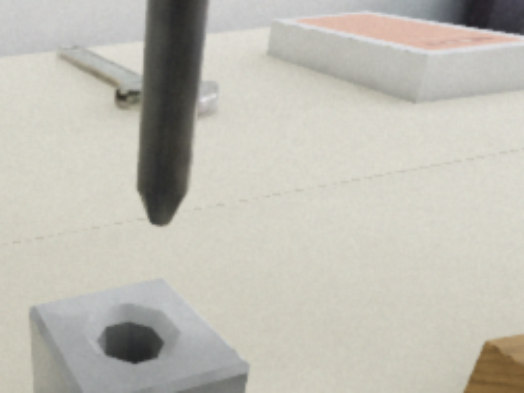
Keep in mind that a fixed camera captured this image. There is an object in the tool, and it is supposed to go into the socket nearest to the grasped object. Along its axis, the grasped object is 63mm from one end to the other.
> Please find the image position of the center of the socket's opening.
(130, 331)

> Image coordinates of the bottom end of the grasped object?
(159, 223)

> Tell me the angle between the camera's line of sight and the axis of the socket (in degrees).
52°

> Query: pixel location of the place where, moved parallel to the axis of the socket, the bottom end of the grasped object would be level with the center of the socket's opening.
(152, 331)

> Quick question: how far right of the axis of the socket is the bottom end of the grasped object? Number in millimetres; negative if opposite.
3.0

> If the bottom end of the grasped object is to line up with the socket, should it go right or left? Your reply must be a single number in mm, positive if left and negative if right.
3.0

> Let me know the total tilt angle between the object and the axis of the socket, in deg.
1°
